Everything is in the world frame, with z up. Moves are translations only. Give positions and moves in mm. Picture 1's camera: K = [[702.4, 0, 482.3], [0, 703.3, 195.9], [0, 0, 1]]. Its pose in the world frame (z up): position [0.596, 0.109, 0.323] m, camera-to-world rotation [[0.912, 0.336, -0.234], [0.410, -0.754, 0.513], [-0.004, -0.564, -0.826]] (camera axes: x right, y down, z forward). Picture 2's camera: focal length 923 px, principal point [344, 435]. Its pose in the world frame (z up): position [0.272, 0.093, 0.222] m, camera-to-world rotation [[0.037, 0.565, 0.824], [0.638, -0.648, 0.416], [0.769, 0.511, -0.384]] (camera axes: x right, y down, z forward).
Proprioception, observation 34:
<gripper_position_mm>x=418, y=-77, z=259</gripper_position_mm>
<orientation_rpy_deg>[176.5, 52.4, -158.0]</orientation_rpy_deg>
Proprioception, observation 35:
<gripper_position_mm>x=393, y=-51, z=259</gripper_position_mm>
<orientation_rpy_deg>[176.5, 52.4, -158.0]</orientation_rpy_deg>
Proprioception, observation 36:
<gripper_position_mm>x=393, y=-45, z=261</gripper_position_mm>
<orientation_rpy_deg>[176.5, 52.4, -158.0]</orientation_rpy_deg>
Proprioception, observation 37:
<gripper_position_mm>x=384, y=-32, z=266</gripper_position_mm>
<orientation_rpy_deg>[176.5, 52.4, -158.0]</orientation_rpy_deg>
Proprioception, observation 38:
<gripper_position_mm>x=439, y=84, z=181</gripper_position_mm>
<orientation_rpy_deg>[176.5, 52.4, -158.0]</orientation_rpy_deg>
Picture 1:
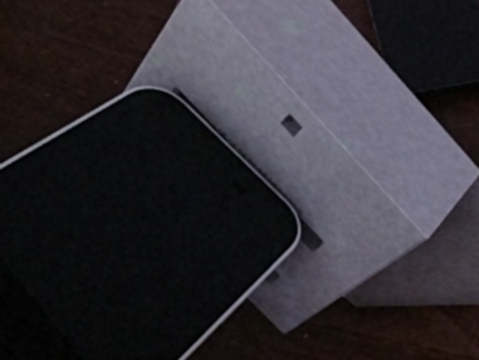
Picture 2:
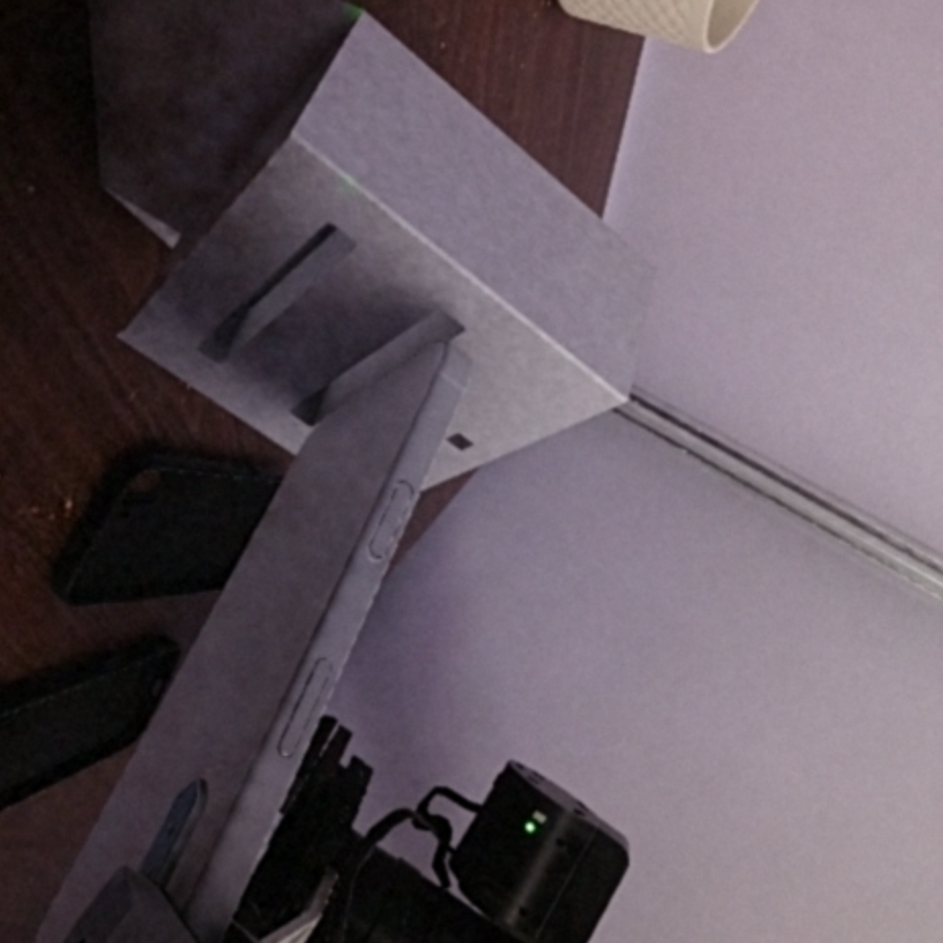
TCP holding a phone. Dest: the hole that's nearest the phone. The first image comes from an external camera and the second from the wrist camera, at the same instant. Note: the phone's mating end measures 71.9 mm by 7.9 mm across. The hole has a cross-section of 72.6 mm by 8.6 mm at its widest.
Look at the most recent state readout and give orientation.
[176.5, 52.4, -158.0]
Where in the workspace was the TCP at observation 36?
x=393, y=-45, z=261
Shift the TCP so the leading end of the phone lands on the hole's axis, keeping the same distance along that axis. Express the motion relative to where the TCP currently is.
x=2, y=-2, z=-7
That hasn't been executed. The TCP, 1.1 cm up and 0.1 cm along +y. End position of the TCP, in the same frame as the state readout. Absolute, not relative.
x=439, y=85, z=192
